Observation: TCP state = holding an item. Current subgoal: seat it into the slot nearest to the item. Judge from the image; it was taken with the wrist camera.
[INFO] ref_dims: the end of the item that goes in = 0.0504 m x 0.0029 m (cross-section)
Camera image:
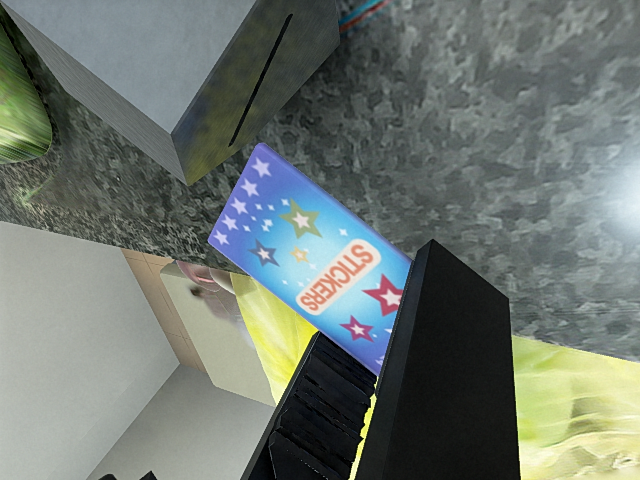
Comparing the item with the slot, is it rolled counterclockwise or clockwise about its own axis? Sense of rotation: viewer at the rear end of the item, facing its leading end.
clockwise
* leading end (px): [229, 196]
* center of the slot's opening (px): [256, 89]
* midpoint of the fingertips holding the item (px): [393, 322]
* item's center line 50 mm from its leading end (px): [349, 290]
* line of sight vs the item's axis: 79°
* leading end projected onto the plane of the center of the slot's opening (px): [193, 168]
